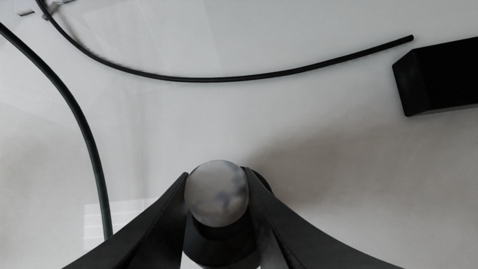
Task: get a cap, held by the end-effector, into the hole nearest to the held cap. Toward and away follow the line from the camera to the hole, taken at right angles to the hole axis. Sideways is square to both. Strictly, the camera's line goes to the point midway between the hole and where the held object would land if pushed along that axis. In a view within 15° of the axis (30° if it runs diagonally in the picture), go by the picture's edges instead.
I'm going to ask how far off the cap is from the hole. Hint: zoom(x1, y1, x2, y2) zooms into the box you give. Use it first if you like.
zoom(170, 149, 290, 269)
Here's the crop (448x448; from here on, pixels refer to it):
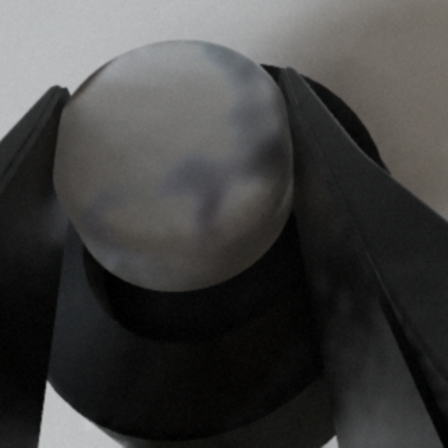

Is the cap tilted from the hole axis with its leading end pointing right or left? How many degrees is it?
left, 9°

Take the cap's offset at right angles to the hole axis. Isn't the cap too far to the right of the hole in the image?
Yes

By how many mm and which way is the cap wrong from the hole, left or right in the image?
1 mm right

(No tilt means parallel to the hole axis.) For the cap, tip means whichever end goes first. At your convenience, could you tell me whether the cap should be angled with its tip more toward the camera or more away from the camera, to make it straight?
Toward

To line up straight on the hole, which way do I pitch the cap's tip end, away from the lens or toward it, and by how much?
Toward the lens, 8°

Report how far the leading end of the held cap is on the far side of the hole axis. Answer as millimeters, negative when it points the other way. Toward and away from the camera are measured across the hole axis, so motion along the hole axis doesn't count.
2
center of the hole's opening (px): (198,212)
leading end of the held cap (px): (185,178)
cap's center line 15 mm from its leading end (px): (174,134)
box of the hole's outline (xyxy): [82, 111, 318, 342]
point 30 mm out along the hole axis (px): (143,122)
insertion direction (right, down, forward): [0.25, 0.74, 0.63]
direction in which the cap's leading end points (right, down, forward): [0.05, 0.73, 0.68]
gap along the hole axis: 9 mm
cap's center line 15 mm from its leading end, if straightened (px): (157,133)
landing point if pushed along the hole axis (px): (199,202)
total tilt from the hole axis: 12°
